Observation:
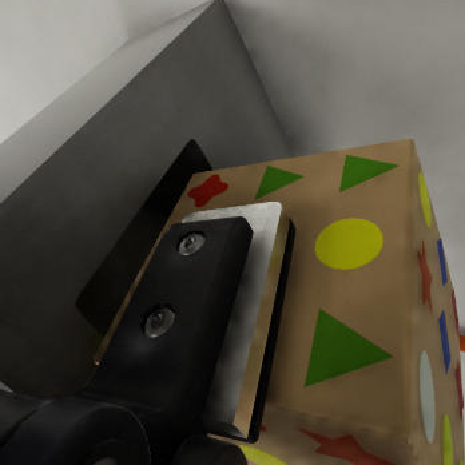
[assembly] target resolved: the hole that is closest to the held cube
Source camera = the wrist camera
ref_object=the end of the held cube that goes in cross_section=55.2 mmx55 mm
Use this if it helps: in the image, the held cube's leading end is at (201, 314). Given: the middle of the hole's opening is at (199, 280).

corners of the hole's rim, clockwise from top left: (192, 134), (269, 267), (205, 443), (71, 304)
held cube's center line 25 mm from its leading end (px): (289, 324)
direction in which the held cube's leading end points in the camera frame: [-0.77, 0.13, 0.62]
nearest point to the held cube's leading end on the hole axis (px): (204, 280)
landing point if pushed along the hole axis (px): (195, 313)
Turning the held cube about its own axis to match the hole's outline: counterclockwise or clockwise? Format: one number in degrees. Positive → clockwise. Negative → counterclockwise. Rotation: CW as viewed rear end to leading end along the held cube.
2
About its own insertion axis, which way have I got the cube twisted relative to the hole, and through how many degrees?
Counterclockwise, through 2 degrees.
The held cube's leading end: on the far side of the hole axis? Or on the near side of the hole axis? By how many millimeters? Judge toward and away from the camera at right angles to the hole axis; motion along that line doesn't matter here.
0 mm
